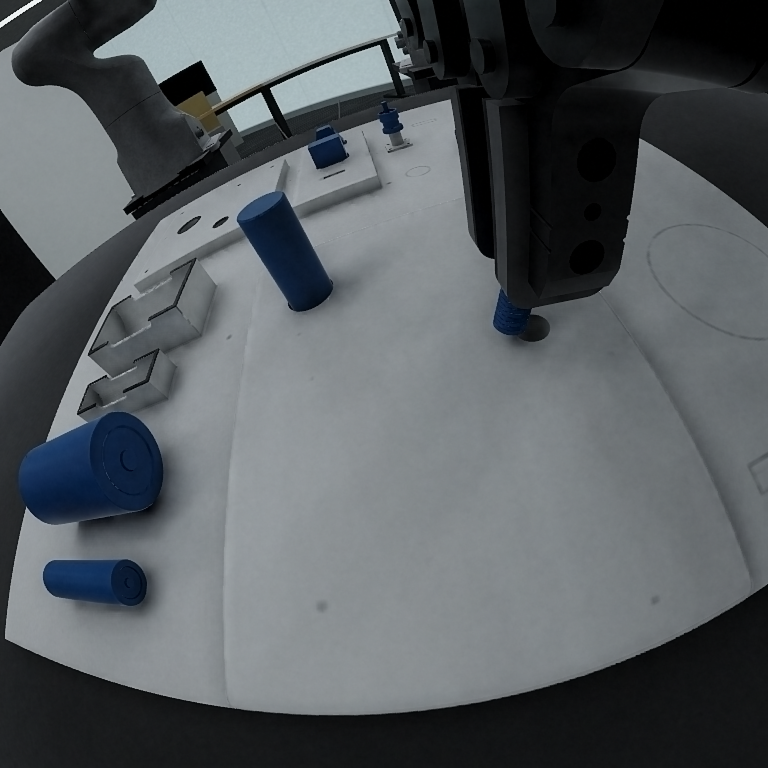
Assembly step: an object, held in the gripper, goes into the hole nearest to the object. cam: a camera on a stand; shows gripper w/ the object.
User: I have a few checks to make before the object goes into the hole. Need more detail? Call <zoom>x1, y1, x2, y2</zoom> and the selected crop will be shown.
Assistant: <zoom>420, 270, 550, 400</zoom>
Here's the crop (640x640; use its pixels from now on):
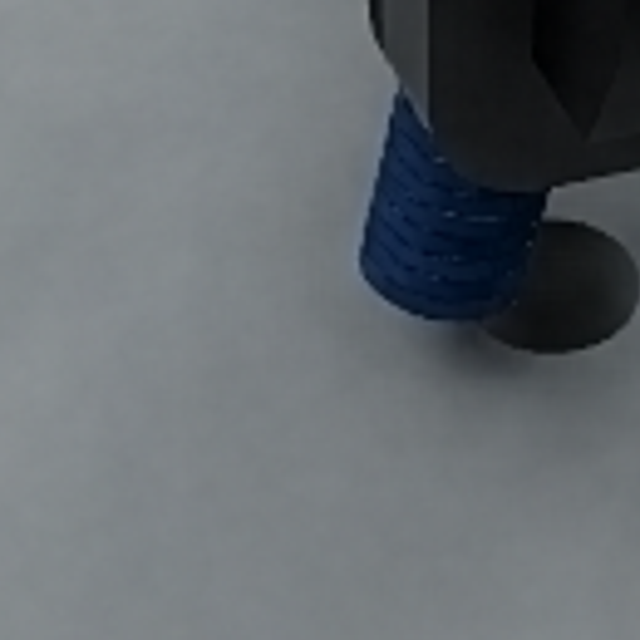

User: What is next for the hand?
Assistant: Tilt the object's top 16° left and 5° to the near side, pivoting on its leading end. Shift the object 5.5 mm right and 1.9 mm to the far side. Then slide it straight in.
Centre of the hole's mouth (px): x=551, y=282
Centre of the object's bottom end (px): x=439, y=267
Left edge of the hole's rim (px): x=462, y=286
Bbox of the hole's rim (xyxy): [462, 219, 638, 350]
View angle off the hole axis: 43°
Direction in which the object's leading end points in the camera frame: [0.02, 0.63, 0.78]
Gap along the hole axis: 3.4 mm
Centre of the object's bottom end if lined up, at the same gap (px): x=549, y=234
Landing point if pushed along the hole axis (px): x=444, y=315
